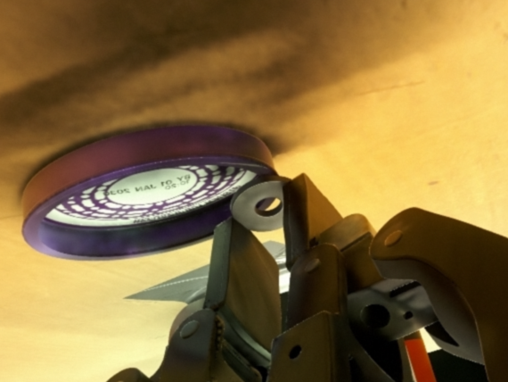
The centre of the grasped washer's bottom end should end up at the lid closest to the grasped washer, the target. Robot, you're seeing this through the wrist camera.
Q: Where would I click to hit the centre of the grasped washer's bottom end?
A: (267, 201)
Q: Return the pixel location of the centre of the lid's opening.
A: (157, 214)
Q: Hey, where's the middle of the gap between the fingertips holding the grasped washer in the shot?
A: (284, 221)
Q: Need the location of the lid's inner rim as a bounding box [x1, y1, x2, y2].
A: [37, 165, 268, 254]
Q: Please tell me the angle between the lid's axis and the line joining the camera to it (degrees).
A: 70
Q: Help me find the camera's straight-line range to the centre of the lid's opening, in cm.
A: 19.6 cm
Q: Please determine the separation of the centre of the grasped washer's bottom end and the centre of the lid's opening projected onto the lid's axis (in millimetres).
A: 4.3
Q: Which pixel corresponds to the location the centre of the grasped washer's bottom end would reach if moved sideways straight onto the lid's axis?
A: (160, 229)
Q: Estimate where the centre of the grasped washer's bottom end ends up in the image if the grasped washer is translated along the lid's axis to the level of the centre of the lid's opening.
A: (263, 186)
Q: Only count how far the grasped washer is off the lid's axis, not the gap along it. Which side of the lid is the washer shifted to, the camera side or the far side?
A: The camera side, 2.7 mm.
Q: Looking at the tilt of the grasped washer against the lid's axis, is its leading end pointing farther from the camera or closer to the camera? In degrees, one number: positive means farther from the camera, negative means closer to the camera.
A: 22
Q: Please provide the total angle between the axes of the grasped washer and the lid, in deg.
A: 22
